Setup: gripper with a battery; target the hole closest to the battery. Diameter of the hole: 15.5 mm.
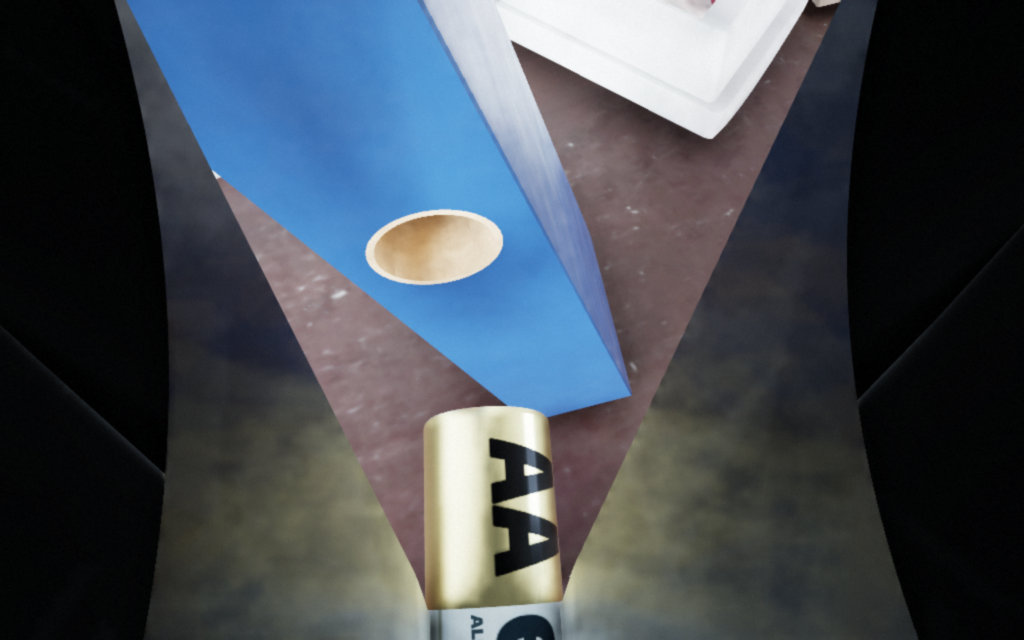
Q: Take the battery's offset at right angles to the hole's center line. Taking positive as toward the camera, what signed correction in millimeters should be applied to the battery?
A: -1.5 mm

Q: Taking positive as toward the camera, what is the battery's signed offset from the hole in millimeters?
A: +1.5 mm

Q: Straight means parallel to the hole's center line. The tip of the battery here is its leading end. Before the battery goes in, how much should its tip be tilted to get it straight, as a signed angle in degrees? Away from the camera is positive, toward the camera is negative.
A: +3°

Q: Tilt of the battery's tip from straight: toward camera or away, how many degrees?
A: Toward, 3°

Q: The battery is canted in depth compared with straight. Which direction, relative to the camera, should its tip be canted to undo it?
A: Away from the camera

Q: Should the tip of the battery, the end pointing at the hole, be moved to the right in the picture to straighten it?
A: No

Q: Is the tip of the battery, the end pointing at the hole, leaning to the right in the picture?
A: Yes

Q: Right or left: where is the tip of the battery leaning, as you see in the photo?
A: right

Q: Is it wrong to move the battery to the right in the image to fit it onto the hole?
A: Yes

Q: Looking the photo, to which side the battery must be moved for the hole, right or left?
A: Left

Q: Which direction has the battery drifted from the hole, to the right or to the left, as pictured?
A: It has drifted to the right.
